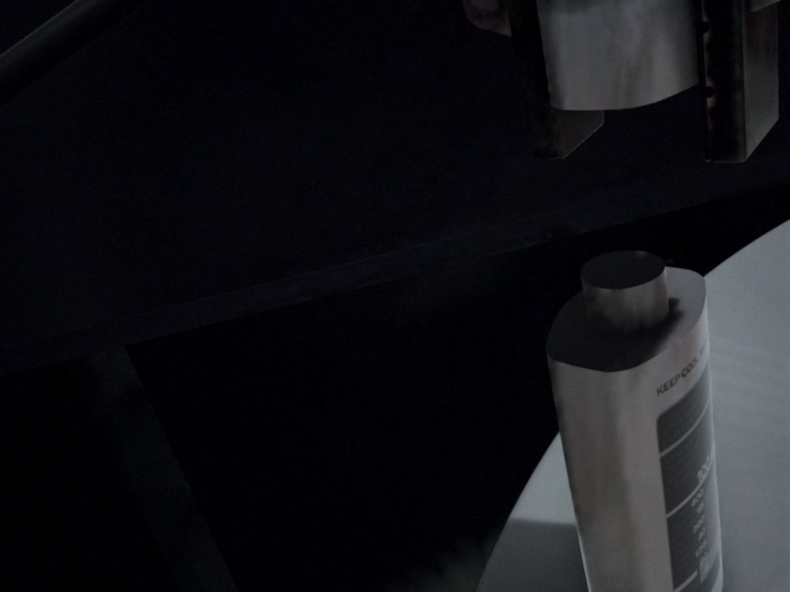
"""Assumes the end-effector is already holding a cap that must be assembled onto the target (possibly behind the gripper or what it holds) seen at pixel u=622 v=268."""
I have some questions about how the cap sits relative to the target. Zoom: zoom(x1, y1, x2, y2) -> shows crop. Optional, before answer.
zoom(360, 0, 790, 430)
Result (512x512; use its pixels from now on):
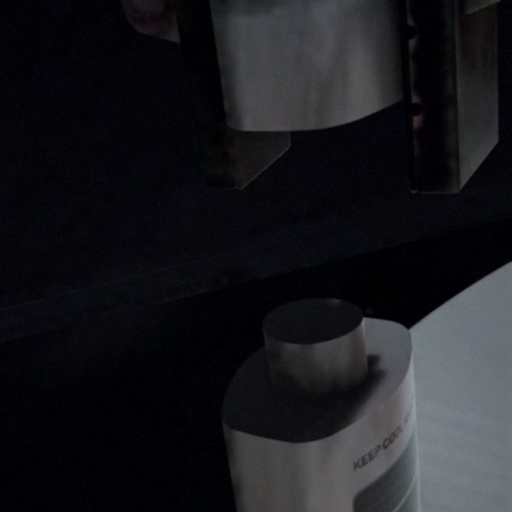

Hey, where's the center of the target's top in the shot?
(312, 319)

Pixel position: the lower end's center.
(340, 83)

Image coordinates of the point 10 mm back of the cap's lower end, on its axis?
(335, 20)

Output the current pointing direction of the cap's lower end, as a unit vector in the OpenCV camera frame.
[0.24, 0.86, 0.46]

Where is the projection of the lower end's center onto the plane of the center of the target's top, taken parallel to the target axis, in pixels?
(359, 310)

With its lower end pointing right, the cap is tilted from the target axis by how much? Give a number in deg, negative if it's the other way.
0

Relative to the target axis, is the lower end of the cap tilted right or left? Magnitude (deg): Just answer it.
0°

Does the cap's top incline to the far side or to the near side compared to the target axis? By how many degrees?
0°
